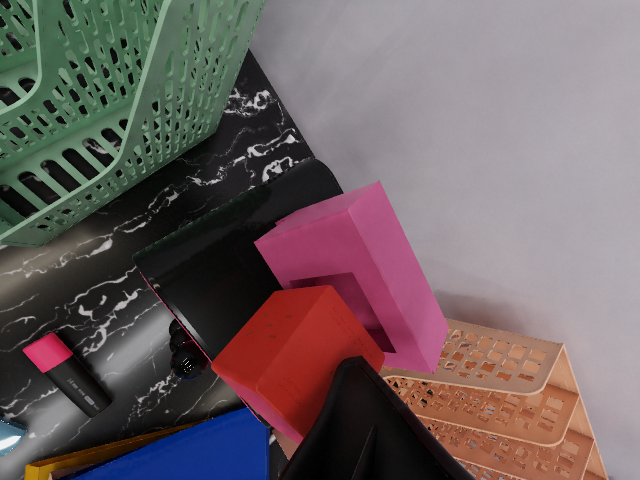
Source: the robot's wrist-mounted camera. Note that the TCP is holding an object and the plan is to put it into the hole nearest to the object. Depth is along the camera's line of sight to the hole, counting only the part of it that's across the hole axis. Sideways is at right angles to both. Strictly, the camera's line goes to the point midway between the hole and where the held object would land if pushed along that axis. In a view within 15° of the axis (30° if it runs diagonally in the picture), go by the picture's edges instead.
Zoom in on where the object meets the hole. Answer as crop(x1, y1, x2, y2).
crop(220, 210, 490, 480)
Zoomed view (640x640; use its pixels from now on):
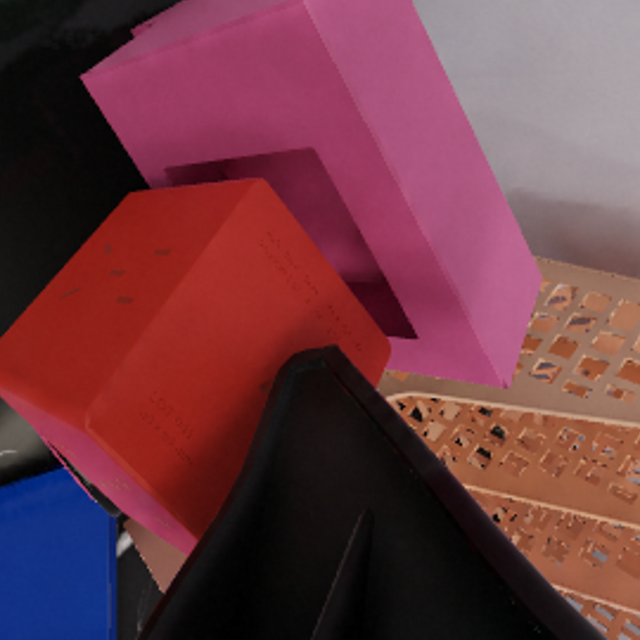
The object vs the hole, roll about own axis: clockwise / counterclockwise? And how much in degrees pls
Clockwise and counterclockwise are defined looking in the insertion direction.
3° counterclockwise
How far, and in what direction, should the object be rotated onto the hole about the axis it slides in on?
3 degrees clockwise
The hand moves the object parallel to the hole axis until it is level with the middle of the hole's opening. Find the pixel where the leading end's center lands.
[270, 238]
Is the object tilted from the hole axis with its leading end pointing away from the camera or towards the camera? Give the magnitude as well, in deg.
7° towards
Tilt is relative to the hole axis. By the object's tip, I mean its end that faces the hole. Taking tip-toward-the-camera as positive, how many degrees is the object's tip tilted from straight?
7 degrees
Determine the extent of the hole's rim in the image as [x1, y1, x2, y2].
[162, 146, 420, 340]
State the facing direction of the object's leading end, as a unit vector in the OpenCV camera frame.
[0.53, -0.60, 0.60]
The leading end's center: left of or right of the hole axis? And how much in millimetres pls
3.9 mm left
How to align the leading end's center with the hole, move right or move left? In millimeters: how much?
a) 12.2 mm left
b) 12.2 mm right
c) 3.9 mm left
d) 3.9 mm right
d
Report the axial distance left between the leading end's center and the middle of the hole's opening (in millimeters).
8.7
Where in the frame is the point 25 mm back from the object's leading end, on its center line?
[202, 339]
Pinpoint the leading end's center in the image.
[254, 260]
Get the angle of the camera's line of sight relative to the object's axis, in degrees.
66
